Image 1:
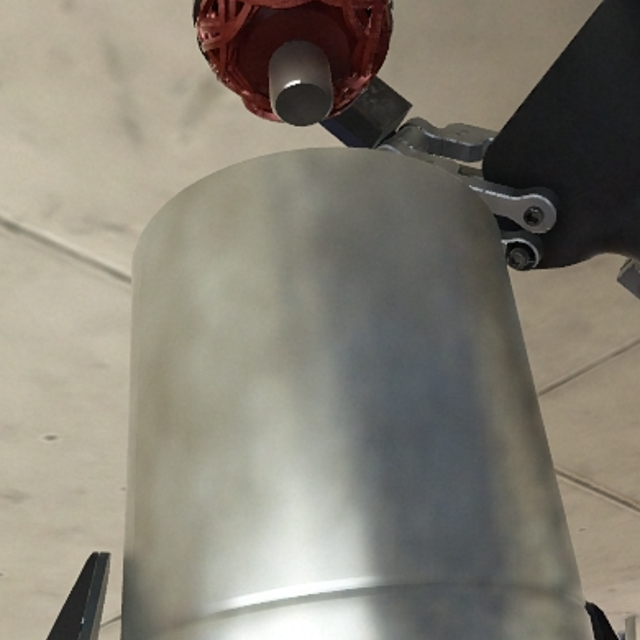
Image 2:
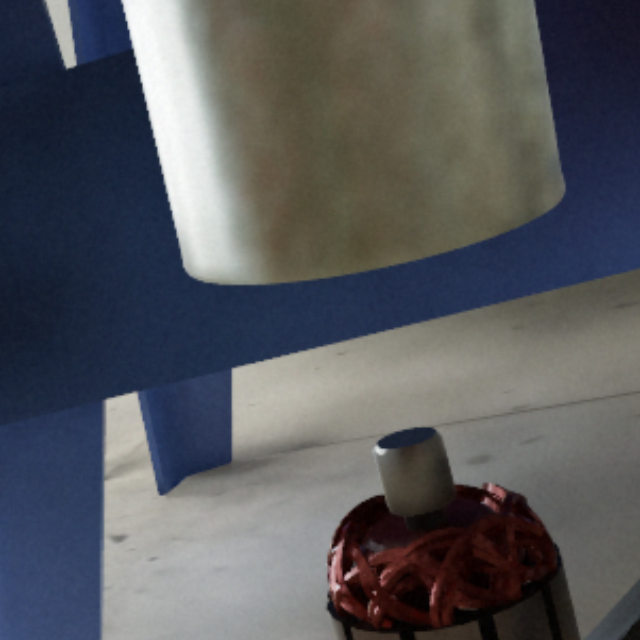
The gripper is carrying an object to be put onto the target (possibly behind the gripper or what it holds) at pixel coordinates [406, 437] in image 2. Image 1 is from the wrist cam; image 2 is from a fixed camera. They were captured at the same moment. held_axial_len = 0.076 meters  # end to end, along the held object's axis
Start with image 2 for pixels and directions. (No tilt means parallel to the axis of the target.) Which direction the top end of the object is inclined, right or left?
It is inclined to the right.

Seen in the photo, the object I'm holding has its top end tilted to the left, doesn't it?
No

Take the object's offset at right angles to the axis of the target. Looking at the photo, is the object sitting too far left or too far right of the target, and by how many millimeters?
Too far right, 3 mm

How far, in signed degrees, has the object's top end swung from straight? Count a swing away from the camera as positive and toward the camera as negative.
-4°

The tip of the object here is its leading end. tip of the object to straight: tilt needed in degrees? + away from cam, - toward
-4°

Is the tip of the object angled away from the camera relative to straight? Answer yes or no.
yes

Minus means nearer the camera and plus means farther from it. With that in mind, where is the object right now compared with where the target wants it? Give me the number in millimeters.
-4 mm

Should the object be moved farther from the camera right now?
Yes
